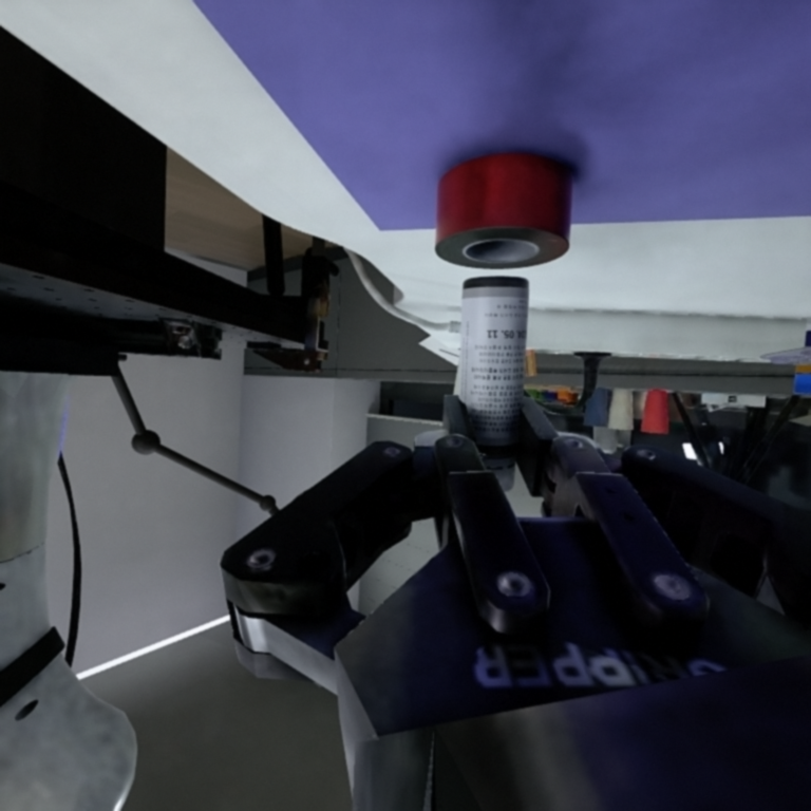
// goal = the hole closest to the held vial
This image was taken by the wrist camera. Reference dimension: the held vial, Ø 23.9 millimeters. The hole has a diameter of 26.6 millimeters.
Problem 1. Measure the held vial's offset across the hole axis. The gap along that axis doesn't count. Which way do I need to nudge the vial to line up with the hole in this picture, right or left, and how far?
Right, 1 mm

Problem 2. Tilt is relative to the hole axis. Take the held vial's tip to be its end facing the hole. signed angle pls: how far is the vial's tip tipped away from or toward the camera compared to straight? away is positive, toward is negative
-8°

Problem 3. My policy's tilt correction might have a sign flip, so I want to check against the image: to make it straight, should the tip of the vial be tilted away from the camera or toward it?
The tip should be tilted away from the camera.

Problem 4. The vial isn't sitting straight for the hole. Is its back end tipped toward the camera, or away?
Away

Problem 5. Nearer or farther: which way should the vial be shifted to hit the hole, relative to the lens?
Farther

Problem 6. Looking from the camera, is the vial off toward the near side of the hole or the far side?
Near side
